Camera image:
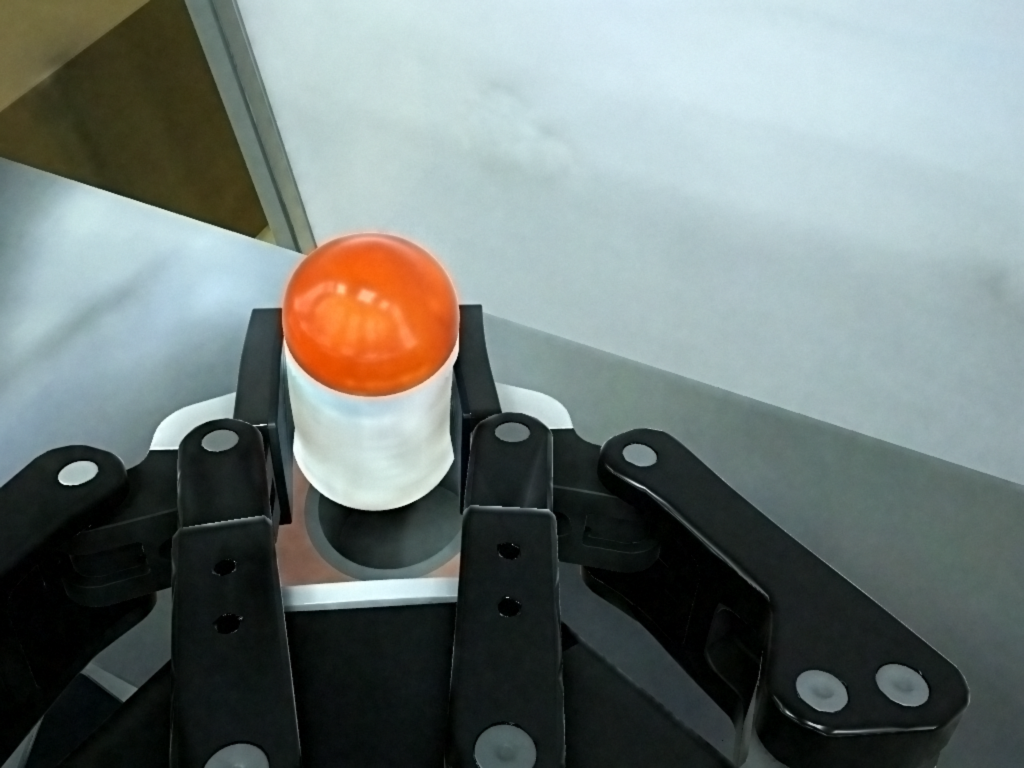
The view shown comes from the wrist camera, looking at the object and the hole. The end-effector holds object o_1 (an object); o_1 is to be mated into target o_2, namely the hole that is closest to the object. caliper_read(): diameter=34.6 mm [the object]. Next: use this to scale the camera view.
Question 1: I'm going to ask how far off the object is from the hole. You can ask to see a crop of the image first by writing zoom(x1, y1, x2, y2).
zoom(110, 130, 630, 650)
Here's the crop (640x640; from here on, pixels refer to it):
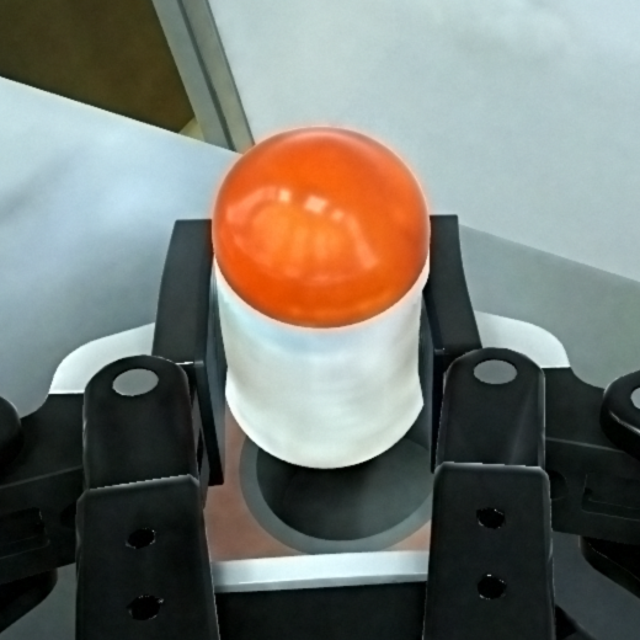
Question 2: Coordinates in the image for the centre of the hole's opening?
[350, 454]
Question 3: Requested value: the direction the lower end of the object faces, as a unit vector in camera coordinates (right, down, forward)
[-0.11, 0.48, 0.87]
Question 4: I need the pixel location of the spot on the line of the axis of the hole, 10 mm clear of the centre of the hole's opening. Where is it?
[341, 426]
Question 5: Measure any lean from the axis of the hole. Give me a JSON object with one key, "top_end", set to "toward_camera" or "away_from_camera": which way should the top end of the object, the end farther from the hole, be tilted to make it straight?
{"top_end": "away_from_camera"}
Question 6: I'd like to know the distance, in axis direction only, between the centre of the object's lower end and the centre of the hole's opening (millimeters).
23.2 mm
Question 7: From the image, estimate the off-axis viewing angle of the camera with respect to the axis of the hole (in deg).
31°
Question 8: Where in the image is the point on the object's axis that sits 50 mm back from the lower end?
[322, 217]
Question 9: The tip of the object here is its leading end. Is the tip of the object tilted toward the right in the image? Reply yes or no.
no
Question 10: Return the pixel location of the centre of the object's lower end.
[328, 377]
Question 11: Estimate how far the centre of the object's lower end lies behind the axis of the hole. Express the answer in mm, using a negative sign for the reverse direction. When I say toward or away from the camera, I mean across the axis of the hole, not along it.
1.9
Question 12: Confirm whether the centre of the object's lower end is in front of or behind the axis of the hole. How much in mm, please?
Behind, 1.9 mm
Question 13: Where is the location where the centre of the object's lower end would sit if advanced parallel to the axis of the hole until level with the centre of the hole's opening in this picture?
[349, 445]
